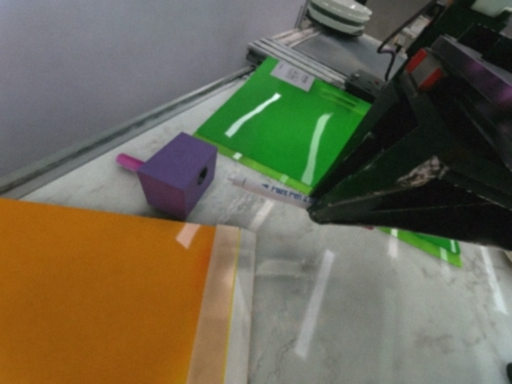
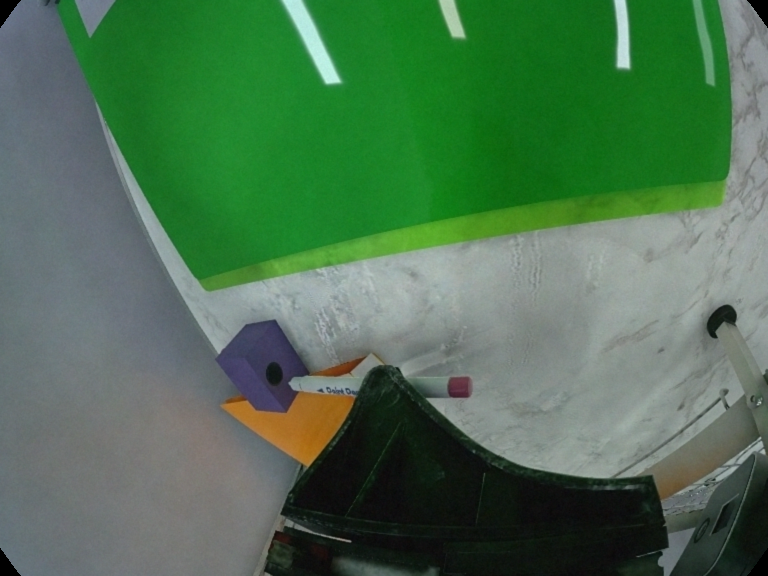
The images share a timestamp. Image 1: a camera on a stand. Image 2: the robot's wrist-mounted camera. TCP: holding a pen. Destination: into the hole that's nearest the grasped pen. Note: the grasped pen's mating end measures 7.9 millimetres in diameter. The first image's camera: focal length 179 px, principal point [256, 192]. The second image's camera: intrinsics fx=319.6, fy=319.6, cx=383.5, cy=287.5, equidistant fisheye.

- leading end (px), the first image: [227, 177]
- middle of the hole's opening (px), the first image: [202, 176]
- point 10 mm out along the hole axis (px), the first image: [214, 181]
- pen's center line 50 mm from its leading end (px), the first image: [293, 198]
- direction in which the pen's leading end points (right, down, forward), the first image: [-0.95, -0.30, 0.06]
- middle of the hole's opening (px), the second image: [274, 374]
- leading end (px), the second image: [289, 383]
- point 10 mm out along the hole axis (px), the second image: [285, 373]
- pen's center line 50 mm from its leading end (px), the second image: [356, 387]
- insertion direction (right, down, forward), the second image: [-0.90, 0.18, 0.41]
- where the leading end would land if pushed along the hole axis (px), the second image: [267, 383]
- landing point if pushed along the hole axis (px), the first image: [203, 167]

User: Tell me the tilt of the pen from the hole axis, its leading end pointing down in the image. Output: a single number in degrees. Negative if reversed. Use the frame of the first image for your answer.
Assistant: 6

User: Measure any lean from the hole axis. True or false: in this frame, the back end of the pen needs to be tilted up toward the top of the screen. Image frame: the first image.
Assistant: False

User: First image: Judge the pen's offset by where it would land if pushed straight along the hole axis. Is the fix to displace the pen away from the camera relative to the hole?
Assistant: Yes

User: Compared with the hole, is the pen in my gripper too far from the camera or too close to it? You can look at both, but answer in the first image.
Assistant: It's too close to the camera.

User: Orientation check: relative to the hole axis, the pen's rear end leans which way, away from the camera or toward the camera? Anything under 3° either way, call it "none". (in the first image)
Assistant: toward

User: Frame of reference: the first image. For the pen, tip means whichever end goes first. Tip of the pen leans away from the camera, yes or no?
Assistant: Yes

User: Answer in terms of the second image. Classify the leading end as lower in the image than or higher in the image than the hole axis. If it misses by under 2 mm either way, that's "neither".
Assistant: lower

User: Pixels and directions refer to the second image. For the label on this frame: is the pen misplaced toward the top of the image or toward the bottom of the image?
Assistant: Bottom

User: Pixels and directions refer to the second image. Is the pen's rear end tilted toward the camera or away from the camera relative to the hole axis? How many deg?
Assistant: toward, 6°

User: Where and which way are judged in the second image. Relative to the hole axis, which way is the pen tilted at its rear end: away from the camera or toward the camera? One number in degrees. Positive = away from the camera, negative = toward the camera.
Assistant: -6
